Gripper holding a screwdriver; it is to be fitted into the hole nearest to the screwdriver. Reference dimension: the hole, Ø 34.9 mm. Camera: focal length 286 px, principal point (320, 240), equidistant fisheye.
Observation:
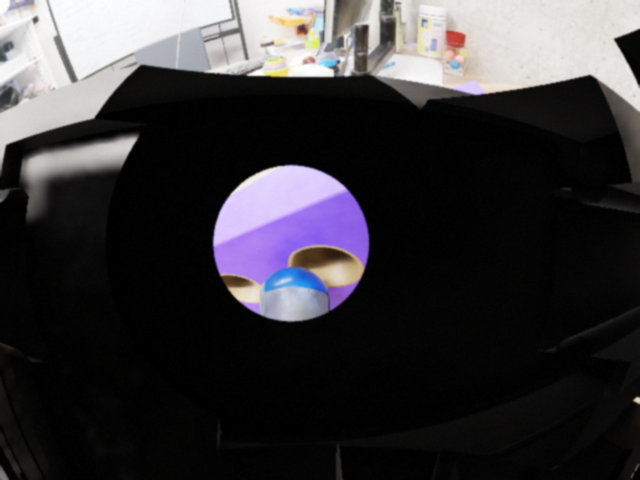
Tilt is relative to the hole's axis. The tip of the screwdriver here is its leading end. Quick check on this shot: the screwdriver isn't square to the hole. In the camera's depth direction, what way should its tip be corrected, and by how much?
Away from the camera, 2°
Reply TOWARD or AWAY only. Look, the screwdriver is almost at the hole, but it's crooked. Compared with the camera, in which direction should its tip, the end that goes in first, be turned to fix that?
AWAY
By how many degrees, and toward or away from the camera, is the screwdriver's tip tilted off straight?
2 degrees, toward the camera.
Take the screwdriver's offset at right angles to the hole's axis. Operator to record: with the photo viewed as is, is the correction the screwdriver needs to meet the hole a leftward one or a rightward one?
Rightward
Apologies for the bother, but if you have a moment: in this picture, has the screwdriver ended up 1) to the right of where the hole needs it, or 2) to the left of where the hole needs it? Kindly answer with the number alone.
2
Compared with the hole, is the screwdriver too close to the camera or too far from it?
Too far
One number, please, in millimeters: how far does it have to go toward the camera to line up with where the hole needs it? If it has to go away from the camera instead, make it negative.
+4.4 mm
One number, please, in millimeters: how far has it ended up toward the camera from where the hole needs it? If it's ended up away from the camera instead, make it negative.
-4.4 mm
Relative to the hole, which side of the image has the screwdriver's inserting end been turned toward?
Left
